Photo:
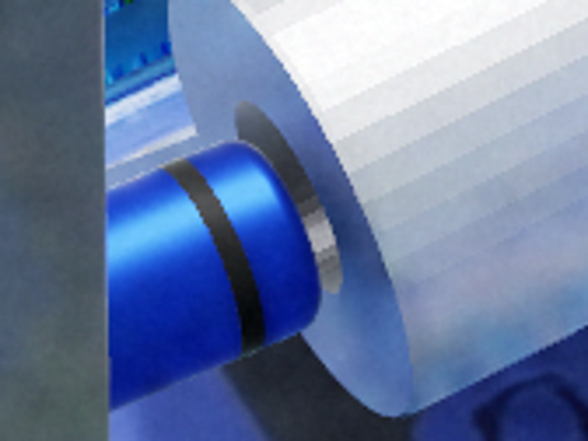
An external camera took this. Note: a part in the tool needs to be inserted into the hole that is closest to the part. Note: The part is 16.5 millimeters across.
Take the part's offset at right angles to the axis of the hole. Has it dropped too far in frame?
Yes
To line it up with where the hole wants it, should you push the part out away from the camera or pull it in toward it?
Push out
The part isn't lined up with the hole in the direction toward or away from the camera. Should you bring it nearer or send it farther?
Farther
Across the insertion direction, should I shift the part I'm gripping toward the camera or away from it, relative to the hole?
I should shift it away from the camera.
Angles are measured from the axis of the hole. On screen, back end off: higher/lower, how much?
Higher, 3.6°
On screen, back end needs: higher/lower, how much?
Lower, 3.6°
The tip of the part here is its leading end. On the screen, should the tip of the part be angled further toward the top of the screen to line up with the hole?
Yes
